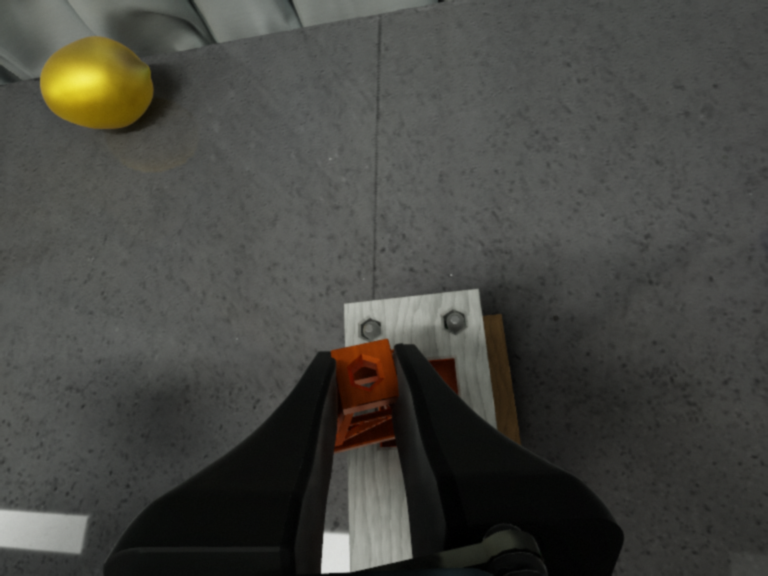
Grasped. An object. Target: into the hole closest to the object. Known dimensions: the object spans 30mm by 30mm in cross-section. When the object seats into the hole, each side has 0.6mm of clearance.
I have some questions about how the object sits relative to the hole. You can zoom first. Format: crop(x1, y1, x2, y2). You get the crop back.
crop(220, 210, 520, 510)
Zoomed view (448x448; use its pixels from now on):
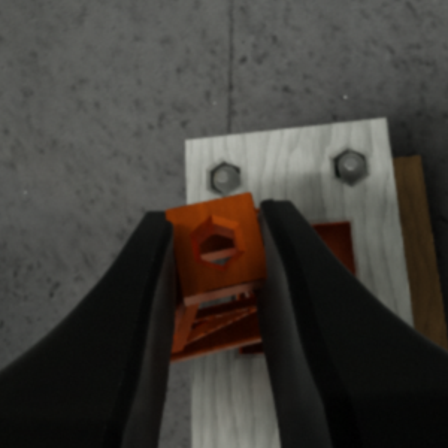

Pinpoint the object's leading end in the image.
[216, 286]

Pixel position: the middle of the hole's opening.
[294, 286]

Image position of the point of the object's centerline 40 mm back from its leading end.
[217, 243]

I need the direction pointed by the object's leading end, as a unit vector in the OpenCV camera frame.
[-0.05, 0.45, 0.89]

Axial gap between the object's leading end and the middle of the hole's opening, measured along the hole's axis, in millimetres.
Hard to tell when looking along the axis: about 0 to 13 mm. A look from the side would help.

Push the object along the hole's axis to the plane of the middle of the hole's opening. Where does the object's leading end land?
[224, 288]

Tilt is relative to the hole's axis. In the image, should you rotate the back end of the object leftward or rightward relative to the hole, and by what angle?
Leftward, 14°

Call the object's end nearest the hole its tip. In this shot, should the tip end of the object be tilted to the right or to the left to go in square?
It should be tilted to the right.

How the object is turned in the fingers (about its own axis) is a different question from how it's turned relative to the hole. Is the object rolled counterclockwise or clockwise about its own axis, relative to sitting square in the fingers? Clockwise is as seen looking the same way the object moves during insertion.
counterclockwise

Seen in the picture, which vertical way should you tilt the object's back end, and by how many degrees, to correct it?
Down, 9°

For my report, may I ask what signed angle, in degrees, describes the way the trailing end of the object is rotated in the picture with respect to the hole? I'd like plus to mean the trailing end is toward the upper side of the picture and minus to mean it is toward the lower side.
+9°

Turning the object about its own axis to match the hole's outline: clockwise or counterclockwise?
clockwise

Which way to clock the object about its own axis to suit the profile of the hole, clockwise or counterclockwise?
clockwise

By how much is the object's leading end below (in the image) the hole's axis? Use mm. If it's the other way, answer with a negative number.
0.2
